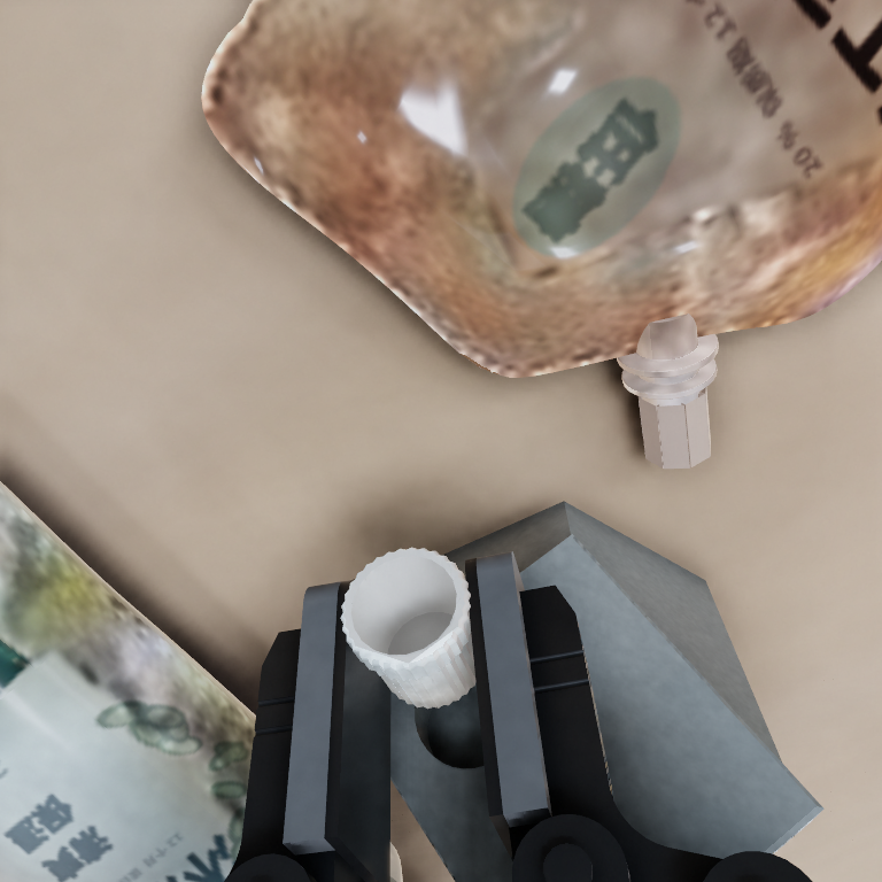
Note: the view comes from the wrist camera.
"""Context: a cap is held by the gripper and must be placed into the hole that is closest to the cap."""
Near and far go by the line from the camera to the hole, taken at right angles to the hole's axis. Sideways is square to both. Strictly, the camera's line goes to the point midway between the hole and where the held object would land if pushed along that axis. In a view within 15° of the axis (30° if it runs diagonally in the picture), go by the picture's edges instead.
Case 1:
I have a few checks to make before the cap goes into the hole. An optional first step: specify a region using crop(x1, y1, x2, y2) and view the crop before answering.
crop(340, 510, 620, 790)
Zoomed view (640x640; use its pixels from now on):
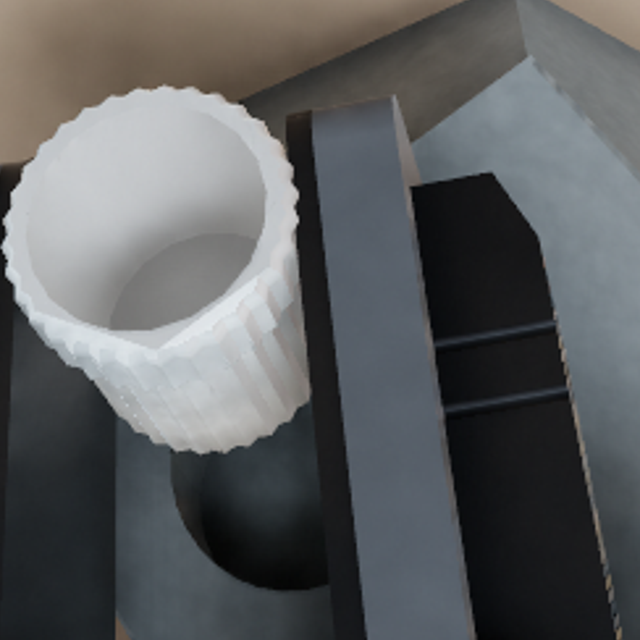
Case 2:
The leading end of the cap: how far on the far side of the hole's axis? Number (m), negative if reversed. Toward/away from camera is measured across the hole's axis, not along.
0.0046
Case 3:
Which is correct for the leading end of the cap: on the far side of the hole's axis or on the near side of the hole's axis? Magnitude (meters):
far side, 0.0046 m
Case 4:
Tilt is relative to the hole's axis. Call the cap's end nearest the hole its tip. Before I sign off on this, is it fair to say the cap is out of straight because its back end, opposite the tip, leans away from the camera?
Yes
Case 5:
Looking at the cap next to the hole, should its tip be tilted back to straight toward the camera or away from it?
Its tip should be tilted back away from the camera.
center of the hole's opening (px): x=289, y=462
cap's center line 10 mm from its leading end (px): x=179, y=273
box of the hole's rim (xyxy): [170, 341, 411, 591]
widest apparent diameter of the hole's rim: 251 px
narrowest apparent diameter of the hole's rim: 239 px
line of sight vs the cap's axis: 28°
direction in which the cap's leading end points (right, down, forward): [0.22, 0.60, 0.77]
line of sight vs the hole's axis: 17°
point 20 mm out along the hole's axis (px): x=239, y=378
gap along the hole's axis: 0.0156 m
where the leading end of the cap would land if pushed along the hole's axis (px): x=257, y=408
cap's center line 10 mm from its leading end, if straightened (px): x=186, y=289
